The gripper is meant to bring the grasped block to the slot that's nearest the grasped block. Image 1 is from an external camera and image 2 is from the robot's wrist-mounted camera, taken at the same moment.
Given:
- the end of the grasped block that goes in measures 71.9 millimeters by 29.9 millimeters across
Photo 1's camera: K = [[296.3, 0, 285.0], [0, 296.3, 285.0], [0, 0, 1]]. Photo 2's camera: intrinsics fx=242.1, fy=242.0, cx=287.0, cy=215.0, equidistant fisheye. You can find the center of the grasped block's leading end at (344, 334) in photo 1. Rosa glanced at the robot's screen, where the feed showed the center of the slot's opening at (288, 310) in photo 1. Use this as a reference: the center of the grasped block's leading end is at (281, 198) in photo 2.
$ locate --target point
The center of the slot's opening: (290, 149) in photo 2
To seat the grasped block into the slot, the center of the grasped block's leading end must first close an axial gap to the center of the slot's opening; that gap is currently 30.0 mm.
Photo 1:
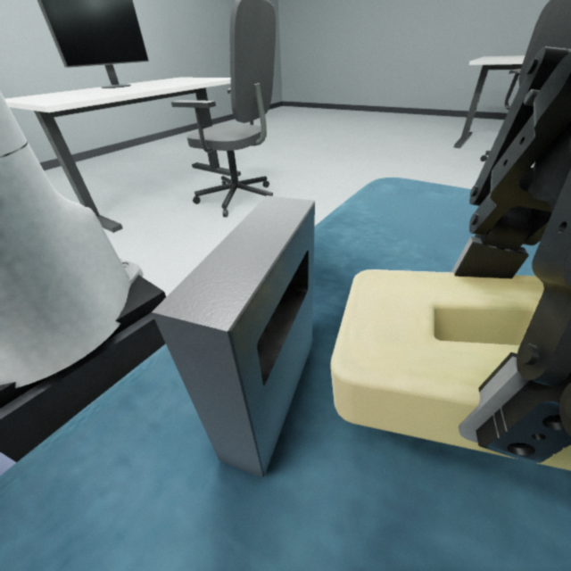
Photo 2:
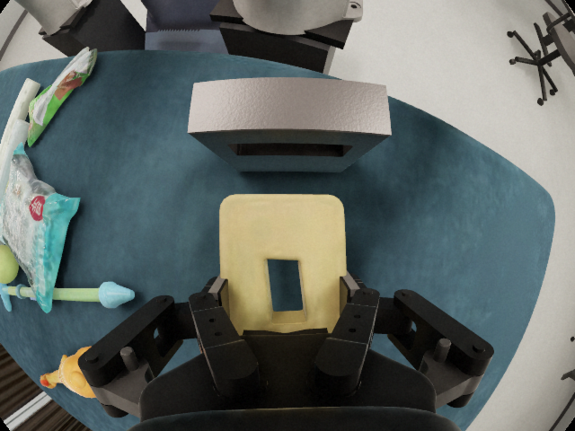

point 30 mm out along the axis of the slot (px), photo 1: (347, 323)
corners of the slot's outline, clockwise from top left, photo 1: (308, 248), (308, 289), (263, 388), (256, 344)
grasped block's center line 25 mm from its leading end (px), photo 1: (400, 341)
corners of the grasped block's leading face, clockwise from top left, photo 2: (226, 193), (337, 194), (327, 202), (236, 201)
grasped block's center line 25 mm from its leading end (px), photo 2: (281, 238)
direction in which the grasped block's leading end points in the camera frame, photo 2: [0.00, -0.99, 0.10]
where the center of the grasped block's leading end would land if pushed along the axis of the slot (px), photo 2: (282, 150)
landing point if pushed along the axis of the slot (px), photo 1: (285, 320)

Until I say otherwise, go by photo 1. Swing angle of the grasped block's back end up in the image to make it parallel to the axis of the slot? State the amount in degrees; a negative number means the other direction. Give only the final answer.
-5.2

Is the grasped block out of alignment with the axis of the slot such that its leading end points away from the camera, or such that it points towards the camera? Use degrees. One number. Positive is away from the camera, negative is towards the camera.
4.8

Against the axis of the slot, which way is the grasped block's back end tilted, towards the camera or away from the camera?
towards

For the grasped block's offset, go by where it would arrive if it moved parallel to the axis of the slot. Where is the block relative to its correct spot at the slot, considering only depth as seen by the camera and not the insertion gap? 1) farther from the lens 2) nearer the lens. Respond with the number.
2

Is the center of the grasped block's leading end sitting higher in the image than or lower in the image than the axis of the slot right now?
lower

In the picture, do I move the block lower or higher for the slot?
Move it higher in the picture.
